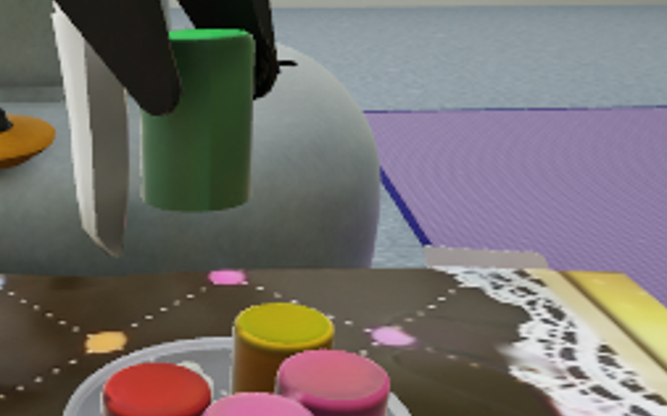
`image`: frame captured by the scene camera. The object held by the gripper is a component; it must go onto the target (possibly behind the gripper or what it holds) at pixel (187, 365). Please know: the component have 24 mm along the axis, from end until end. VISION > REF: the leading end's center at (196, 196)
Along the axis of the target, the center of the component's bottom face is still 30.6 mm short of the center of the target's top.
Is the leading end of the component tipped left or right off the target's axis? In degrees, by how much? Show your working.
Leading end at (196, 196)
20 mm back along its center line: (195, 59)
If it were straight, that would be at (198, 61)
The difference has a component of 2.5 px left
At about 7.13 px/mm, that's 2.5 / 7.13 = 0.4 mm
Its rear end leans asin(0.4 / 20) = 1° that way, so its leading end points right
So: 1° right
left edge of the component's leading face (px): (141, 197)
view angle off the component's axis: 74°
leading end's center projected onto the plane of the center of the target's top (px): (193, 370)
